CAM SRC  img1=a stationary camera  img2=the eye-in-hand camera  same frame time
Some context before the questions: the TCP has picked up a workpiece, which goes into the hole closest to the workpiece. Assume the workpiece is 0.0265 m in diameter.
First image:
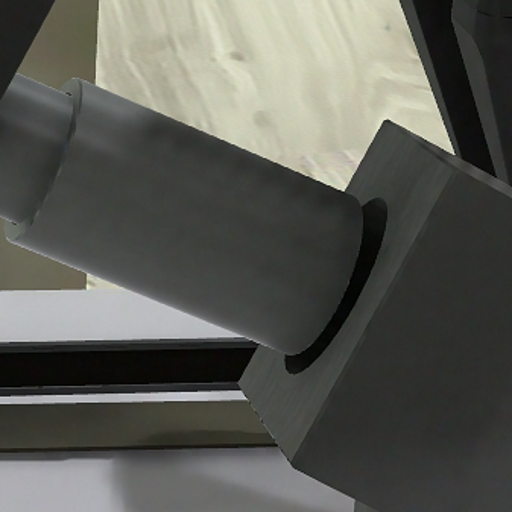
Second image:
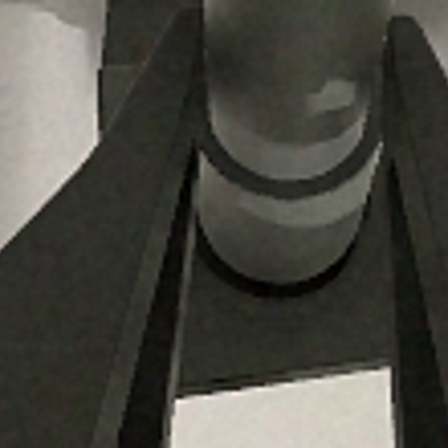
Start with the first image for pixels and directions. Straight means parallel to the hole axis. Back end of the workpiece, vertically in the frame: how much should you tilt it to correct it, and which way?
5°, up

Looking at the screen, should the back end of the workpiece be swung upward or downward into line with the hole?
upward

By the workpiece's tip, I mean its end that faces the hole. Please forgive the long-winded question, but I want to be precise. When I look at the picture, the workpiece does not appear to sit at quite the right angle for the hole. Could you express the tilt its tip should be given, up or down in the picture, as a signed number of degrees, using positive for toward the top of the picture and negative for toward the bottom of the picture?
-5°

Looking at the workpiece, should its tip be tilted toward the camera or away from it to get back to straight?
toward
